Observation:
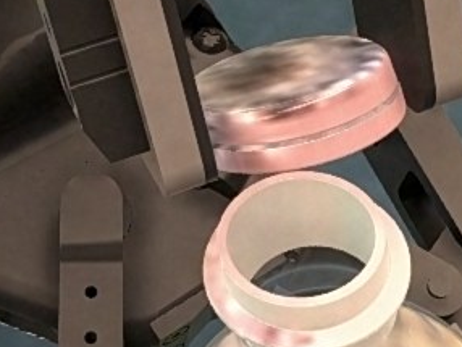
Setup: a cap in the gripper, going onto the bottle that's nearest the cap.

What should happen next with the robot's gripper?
Swing the cap's top 8° right and 27° to the near side, pivoting on its leading end. Shift the cap 0.0008 m left. Then slide it straight on.

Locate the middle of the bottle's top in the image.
(300, 234)

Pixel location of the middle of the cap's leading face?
(299, 127)

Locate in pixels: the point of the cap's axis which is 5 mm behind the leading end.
(291, 92)

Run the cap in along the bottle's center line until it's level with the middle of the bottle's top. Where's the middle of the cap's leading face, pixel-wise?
(306, 236)

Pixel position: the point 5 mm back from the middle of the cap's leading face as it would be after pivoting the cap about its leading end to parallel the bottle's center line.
(297, 101)
